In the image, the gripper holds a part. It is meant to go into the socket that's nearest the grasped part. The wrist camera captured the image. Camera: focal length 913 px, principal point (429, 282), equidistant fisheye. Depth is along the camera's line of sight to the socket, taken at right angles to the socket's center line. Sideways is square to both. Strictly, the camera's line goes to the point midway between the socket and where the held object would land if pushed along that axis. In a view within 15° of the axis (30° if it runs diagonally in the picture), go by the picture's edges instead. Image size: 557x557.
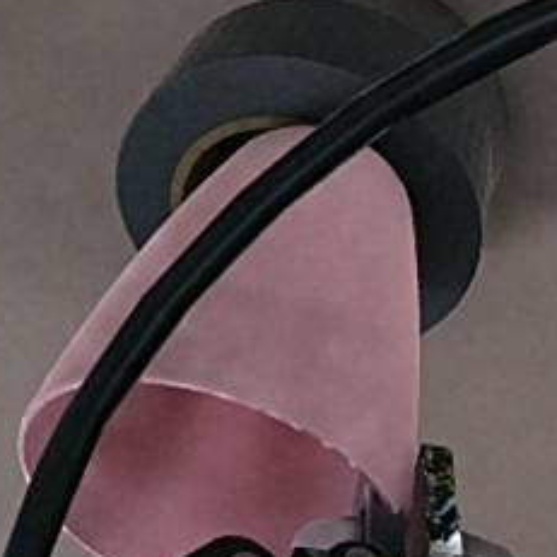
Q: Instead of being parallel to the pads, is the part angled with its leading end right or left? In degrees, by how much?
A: 5° right
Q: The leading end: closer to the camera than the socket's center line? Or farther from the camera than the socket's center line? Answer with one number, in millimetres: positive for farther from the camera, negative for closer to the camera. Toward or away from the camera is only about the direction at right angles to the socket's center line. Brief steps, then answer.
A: Leading end at (316, 205), socket at (291, 225)
Gap along the axis ≈ 4.0 mm
Pushed straight in, it lands at (320, 196)
Its miss has a component of 37.7 px closer to the camera
Scale that way ≈ 2.65 px/mm
Offset = 37.7 / 2.65 = 14.2 mm
Answer: -14.2
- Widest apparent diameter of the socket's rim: 230 px
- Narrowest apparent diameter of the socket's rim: 172 px
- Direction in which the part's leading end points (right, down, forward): [0.13, -0.65, 0.75]
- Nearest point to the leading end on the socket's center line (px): (287, 234)
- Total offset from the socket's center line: 15.0 mm
